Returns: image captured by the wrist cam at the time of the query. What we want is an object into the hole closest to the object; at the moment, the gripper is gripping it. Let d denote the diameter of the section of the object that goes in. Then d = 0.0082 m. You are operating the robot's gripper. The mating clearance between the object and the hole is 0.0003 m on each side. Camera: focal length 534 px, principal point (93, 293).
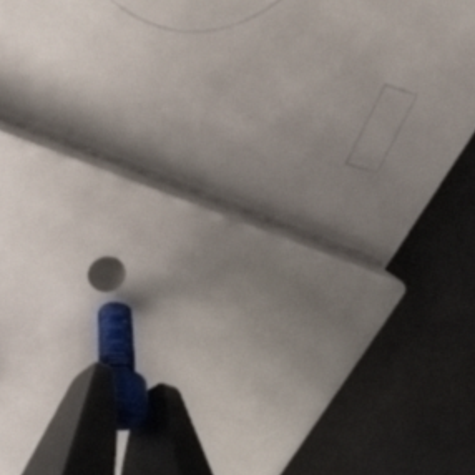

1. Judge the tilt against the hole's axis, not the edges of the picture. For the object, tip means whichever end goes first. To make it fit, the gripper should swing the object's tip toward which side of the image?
Left

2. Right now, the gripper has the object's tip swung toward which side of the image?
Right

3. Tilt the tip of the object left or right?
Left

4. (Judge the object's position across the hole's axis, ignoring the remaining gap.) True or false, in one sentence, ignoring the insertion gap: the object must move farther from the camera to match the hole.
False, it must not move farther from the camera.

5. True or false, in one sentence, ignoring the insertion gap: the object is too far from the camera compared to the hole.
True, it is too far from the camera.

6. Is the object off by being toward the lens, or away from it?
Away from the lens, 8.8 mm.

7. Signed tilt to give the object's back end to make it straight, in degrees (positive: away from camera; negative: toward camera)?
-20.7°
